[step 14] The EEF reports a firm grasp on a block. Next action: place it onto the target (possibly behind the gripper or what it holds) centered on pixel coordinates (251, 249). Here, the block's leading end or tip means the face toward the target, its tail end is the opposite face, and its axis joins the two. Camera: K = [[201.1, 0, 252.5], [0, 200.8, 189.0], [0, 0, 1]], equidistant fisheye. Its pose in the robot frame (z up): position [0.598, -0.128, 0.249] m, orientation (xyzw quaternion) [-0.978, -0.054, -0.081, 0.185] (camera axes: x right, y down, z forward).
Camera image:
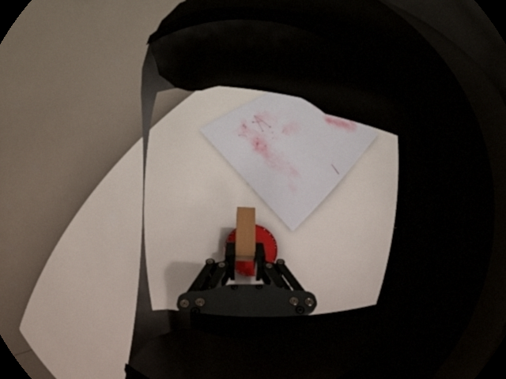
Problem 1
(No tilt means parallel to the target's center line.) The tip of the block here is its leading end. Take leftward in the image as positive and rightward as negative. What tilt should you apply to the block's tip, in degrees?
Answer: 5°

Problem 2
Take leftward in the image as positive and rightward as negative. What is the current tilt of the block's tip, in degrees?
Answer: -5°

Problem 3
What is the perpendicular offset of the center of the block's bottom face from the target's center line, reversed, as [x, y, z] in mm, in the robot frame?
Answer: [14.8, -6.9, 0.0]

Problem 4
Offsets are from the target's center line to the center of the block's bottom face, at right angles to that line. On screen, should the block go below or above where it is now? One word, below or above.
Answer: below

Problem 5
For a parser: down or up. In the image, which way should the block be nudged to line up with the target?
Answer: down

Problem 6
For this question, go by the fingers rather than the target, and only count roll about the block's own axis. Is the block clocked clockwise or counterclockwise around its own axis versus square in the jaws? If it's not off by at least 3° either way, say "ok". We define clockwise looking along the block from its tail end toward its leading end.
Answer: ok

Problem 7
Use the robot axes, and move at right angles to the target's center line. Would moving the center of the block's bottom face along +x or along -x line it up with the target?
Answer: +x

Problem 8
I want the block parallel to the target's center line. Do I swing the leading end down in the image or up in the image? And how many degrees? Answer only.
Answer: 8° up

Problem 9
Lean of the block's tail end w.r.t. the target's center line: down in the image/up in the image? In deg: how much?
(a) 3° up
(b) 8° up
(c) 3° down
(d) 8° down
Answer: b

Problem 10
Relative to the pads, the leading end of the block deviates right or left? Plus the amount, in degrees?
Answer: 0°

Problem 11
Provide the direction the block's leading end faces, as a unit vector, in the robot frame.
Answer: [0.10, -0.13, -0.99]

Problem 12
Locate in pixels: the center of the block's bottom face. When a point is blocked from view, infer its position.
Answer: [244, 239]

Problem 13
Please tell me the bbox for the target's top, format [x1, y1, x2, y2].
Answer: [224, 223, 277, 275]

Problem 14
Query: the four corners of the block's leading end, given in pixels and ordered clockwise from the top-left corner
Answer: [236, 218], [252, 218], [252, 261], [235, 260]

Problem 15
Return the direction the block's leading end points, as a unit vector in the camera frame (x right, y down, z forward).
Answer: [-0.09, 0.48, 0.87]

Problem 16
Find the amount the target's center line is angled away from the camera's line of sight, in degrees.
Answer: 11

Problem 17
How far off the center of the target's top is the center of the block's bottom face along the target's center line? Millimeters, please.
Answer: Hard to tell when looking along the axis: probably 18 to 43 mm. A look from the side would settle it.

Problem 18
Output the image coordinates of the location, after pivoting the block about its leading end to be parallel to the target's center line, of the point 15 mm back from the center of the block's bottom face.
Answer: [246, 237]

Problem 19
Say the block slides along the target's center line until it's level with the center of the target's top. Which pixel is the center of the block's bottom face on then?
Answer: [240, 242]
